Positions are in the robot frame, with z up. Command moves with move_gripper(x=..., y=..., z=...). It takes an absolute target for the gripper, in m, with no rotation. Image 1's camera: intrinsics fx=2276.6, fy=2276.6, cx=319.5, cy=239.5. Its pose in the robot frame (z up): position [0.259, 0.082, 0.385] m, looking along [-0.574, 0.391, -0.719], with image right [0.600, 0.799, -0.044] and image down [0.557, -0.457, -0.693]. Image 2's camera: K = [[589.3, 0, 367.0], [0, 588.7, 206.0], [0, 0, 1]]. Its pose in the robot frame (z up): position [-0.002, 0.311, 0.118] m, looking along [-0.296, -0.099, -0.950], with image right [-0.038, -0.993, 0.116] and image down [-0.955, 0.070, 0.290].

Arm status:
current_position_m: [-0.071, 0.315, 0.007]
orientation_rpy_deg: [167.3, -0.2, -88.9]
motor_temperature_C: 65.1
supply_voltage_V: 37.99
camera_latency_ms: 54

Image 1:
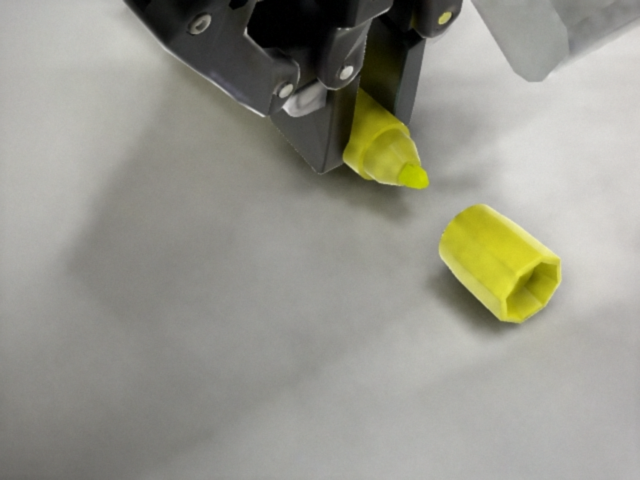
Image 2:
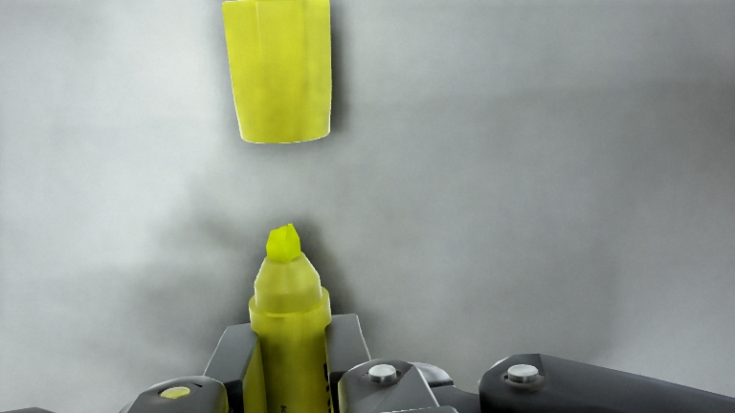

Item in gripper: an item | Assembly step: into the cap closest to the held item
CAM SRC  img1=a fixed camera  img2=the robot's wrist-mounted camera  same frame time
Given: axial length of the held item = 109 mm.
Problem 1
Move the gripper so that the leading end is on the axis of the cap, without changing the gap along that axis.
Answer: move_gripper(x=-0.071, y=0.313, z=0.007)
